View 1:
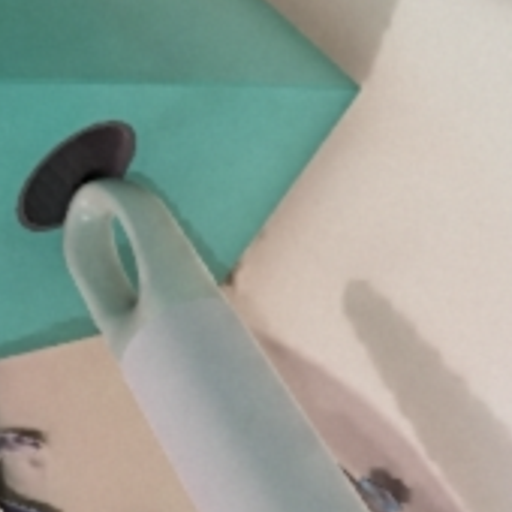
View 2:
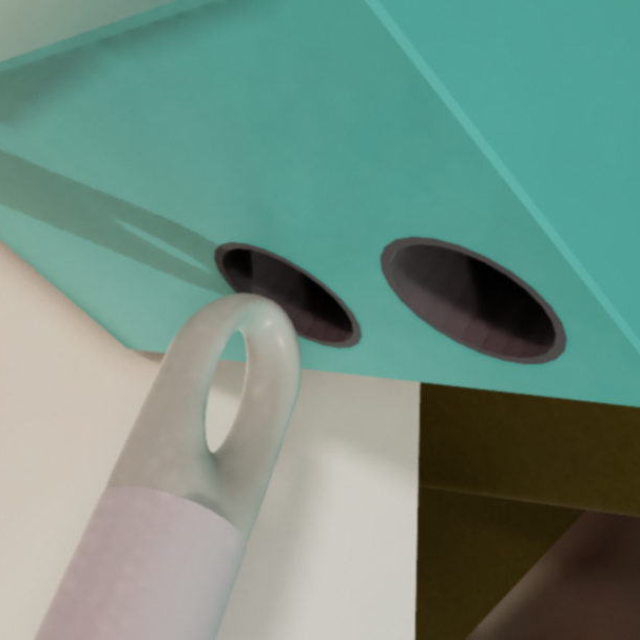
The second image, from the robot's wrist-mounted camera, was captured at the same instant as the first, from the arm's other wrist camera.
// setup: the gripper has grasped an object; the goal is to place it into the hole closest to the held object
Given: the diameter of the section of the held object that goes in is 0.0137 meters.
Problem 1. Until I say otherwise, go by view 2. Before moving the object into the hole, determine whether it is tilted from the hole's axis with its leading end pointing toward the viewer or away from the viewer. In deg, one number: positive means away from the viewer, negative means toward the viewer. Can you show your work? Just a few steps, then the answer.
If it were straight, the object would be seen about 70° from end-on
It's seen about 57° from end-on
Its rear end leans 70 - 57 = 13° toward the viewer, so its leading end points away from the viewer
Answer: 13

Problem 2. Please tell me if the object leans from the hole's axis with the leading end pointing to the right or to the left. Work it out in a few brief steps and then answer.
Leading end at x=261, y=304
30 mm back along its center line: x=150, y=583
If it were straight, that would be at x=84, y=570
The difference has a component of 61.0 px to the right
At about 11.58 px/mm, that's 61.0 / 11.58 = 5.3 mm
Its rear end leans asin(5.3 / 30) = 10° that way, so its leading end points to the left
Answer: left

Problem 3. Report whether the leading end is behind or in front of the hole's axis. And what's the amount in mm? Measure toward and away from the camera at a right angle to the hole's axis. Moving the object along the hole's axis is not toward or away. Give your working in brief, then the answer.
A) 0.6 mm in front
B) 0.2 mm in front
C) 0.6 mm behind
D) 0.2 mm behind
View 2: leading end at x=261, y=304, hole at x=287, y=297
View 1: leading end at x=90, y=195, hole at x=77, y=177
Let g be the gap along the axis, d the offset away from view 2's camera, and s the offset to the right in view 2
s ≈ -1.7 mm
In view 2 it looks 2.0 mm out along the axis: 0.93 g + 0.36 d = 2.0
In view 1 it looks -0.2 mm across the axis (right is positive): 0.89 d + 0.45 s = -0.2
Solving: g = 1.9 mm, d = 0.6 mm
Answer: C

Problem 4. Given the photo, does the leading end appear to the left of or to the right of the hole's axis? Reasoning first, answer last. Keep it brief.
Leading end at x=261, y=304, hole at x=287, y=297
Gap along the axis ≈ 2.0 mm
Pushed straight in, it lands at x=271, y=289
Its miss has a component of 17.2 px to the left
Scale that way ≈ 9.84 px/mm
Offset = 17.2 / 9.84 = 1.7 mm
Answer: left

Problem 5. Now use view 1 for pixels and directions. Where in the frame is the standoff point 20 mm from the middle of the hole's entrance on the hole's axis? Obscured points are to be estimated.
x=183, y=297

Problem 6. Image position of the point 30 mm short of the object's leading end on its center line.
x=202, y=382

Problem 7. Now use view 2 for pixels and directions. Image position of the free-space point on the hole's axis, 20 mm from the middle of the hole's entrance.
x=176, y=465

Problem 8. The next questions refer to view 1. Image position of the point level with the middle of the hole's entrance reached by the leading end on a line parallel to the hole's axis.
x=81, y=184

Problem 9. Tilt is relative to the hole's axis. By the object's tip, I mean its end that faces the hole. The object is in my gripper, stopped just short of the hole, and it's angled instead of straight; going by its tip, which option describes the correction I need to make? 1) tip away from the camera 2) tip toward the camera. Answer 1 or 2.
2

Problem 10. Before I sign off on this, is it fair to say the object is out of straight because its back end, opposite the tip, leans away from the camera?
No
